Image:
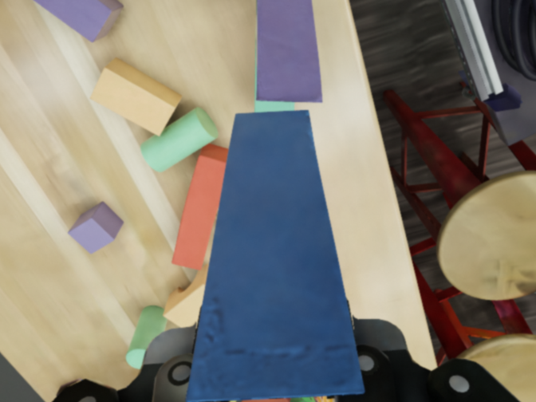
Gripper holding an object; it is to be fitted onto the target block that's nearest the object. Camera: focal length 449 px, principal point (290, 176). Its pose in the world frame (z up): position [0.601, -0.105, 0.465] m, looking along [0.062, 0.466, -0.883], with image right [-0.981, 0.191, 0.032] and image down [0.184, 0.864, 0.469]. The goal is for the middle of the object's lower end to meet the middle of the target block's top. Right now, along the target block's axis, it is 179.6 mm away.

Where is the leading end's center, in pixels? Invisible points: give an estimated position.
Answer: (275, 177)
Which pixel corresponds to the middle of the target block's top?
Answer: (275, 90)
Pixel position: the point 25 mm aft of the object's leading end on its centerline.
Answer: (275, 202)
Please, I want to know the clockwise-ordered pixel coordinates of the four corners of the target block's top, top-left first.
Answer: (254, 41), (298, 43), (293, 135), (253, 134)
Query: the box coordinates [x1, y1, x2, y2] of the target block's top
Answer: [253, 41, 298, 135]
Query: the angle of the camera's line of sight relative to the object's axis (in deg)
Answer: 29
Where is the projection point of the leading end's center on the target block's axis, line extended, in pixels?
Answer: (275, 190)
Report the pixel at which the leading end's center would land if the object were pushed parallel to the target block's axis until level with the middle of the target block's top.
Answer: (274, 81)
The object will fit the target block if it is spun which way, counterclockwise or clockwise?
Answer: clockwise
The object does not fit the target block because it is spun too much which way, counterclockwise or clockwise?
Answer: counterclockwise
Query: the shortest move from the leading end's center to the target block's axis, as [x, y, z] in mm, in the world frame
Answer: [1.4, 8.0, 0.0]
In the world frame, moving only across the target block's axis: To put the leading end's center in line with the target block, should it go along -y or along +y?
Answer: +y
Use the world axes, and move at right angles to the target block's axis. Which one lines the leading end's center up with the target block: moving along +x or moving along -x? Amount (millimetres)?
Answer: 1 mm +x
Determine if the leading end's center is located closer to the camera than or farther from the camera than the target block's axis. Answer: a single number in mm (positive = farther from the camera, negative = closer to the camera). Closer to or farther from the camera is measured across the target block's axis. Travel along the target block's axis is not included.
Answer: -8
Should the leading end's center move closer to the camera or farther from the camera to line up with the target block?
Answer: farther
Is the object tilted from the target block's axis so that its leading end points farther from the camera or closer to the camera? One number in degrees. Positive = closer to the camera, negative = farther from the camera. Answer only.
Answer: 1
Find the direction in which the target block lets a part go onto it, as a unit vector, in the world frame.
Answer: [0.00, 0.00, -1.00]
